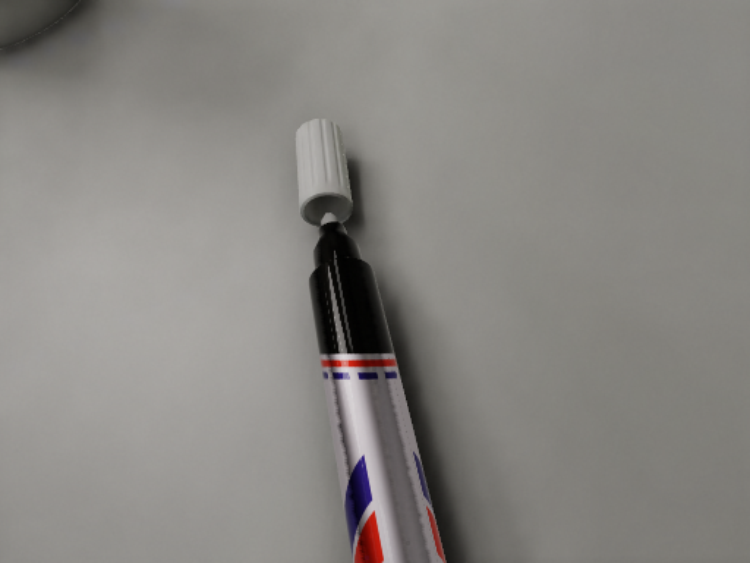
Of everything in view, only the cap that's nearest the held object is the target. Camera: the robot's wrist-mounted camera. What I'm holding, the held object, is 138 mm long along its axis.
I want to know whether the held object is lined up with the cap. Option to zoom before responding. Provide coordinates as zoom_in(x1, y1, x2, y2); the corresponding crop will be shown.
zoom_in(240, 120, 440, 320)
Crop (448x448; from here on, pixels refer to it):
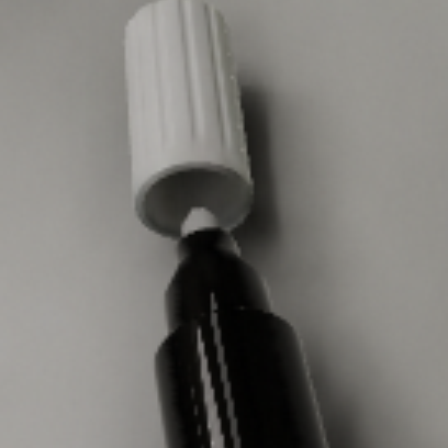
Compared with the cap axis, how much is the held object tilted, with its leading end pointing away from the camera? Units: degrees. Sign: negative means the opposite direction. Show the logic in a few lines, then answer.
If it were straight, the held object would be seen about 49° from end-on
It's seen about 45° from end-on
Its back end leans 49 - 45 = 4° closer to the camera, so its leading end points farther from the camera
=> +4
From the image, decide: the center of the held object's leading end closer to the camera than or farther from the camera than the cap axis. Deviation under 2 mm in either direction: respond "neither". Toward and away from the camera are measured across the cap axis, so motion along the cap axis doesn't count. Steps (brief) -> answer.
Leading end at (198, 210), cap at (194, 204)
Gap along the axis ≈ 3.4 mm
Pushed straight in, it lands at (195, 187)
Its miss has a component of 16.1 px closer to the camera
Scale that way ≈ 5.98 px/mm
Offset = 16.1 / 5.98 = 2.7 mm
=> Closer
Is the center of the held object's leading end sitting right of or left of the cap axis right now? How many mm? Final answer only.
0.3 mm right
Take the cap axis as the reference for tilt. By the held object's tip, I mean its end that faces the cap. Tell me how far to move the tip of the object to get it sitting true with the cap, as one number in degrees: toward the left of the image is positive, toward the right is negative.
-4°
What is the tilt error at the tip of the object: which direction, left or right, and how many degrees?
Left, 4°
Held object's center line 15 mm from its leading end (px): (218, 311)
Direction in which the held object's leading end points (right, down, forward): [-0.19, -0.76, 0.62]
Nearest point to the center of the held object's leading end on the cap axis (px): (196, 226)
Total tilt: 6 deg
